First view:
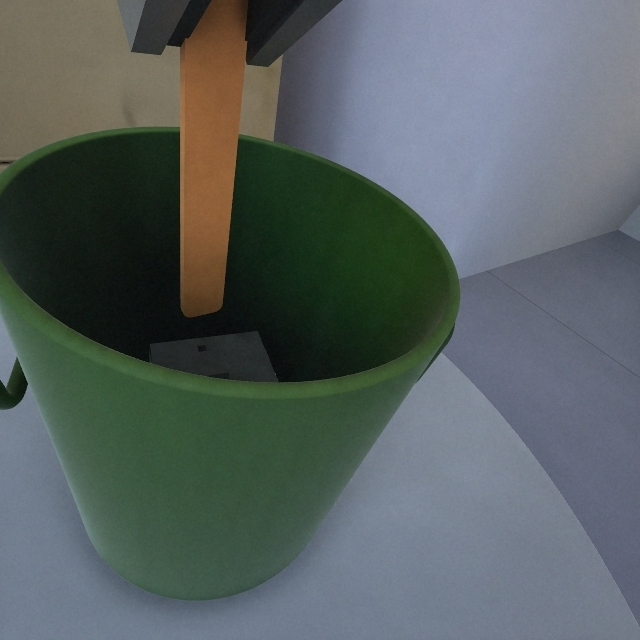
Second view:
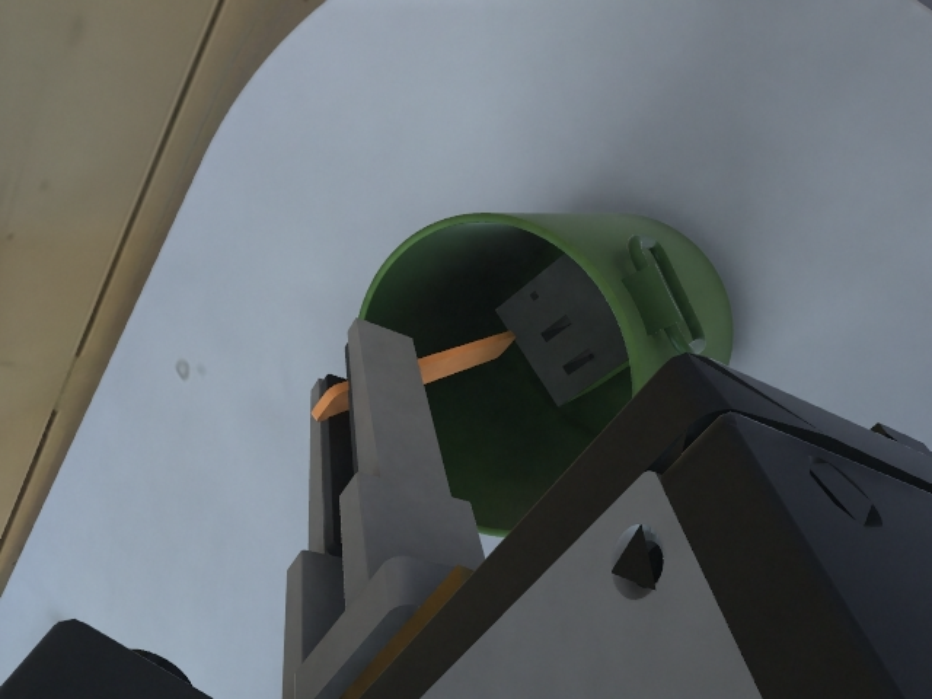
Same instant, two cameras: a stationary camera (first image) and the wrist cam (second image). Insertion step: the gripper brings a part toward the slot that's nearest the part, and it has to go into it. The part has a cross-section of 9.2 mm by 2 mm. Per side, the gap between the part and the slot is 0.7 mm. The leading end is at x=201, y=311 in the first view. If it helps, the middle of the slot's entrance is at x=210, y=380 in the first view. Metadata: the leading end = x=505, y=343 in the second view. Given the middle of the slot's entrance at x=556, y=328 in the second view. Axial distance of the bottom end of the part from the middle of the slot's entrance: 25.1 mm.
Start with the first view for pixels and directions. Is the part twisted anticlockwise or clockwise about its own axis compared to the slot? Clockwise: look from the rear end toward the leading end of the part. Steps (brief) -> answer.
Across its leading end, its midline runs from x=182, y=316 to x=219, y=307
Matched to the slot, that would run from x=181, y=313 to x=220, y=309
So it's rolled about 10° anticlockwise
Answer: anticlockwise

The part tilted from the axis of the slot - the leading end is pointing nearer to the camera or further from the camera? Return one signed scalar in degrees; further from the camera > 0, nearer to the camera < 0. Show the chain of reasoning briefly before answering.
Leading end at x=201, y=311
50 mm back along its center line: x=213, y=70
If it were straight, that would be at x=218, y=70
The difference has a component of 0.8 px nearer to the camera
At about 1.63 px/mm, that's 0.8 / 1.63 = 0.5 mm
Its rear end leans asin(0.5 / 50) = 1° that way, so its leading end points further from the camera
Answer: +1

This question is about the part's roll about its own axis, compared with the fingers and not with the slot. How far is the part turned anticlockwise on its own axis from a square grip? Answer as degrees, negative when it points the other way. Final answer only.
-4
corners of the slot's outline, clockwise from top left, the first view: x=190, y=378, x=228, y=372, x=231, y=381, x=192, y=388
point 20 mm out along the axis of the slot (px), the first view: x=216, y=329
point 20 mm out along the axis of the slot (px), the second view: x=525, y=338
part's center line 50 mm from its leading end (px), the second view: x=396, y=380
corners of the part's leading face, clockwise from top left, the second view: x=513, y=329, x=518, y=335, x=498, y=357, x=493, y=351
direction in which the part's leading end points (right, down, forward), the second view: [0.53, -0.17, 0.83]
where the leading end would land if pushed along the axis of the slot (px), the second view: x=545, y=331
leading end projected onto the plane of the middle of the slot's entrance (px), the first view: x=197, y=378

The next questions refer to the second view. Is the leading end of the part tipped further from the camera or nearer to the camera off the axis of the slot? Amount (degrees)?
nearer, 1°

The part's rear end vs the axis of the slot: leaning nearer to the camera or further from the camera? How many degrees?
further, 1°
